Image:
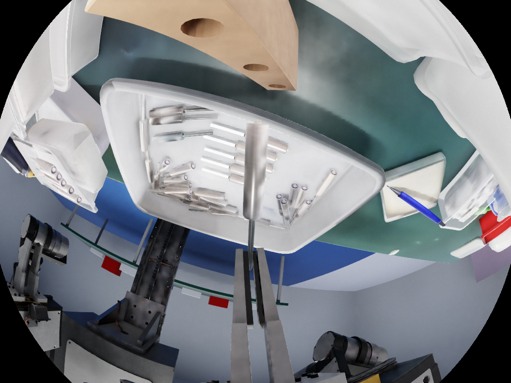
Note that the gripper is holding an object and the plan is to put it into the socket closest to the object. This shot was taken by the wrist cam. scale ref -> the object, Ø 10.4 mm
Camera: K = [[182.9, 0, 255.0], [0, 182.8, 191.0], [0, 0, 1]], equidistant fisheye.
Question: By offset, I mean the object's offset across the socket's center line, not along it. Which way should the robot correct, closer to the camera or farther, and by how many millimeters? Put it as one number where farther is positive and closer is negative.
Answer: -4.4 mm

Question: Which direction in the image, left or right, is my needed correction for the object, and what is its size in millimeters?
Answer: Left, 2.1 mm

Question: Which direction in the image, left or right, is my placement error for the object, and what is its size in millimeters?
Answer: Right, 2.1 mm
